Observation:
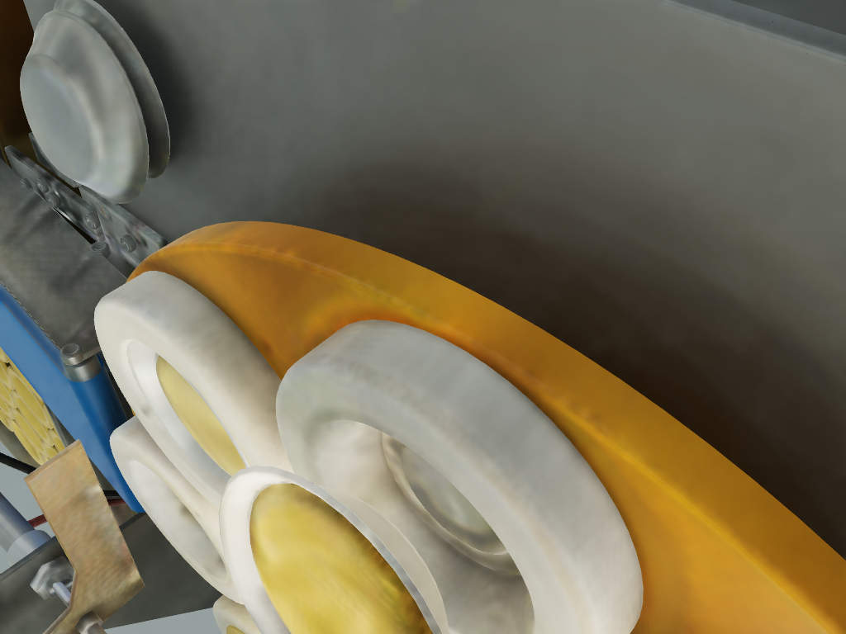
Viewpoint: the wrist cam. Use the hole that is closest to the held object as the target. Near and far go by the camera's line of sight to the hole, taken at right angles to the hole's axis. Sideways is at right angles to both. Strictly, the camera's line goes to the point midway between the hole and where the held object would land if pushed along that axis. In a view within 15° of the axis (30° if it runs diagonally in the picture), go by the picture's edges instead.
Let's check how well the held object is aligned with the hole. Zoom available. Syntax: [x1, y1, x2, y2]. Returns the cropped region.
[300, 274, 660, 634]
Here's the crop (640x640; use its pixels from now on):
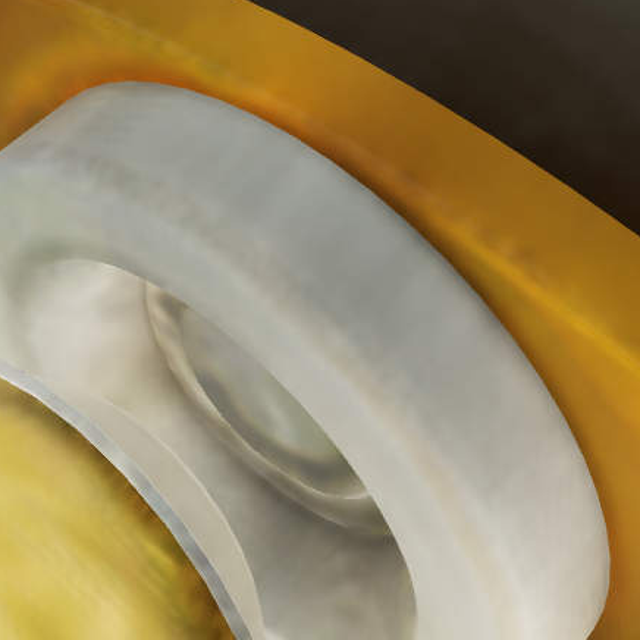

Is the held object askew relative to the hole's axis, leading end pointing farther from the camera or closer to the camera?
Farther

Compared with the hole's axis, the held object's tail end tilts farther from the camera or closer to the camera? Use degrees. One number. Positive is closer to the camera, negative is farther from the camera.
+10.4

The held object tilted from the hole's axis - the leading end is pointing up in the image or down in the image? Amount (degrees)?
2.8° down

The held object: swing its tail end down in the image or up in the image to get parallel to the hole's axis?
Down
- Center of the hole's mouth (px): [208, 469]
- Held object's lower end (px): [125, 537]
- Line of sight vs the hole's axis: 67.8°
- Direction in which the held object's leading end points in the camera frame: [0.64, -0.38, 0.67]
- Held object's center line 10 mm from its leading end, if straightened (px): [70, 590]
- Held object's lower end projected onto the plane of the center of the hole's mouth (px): [202, 461]
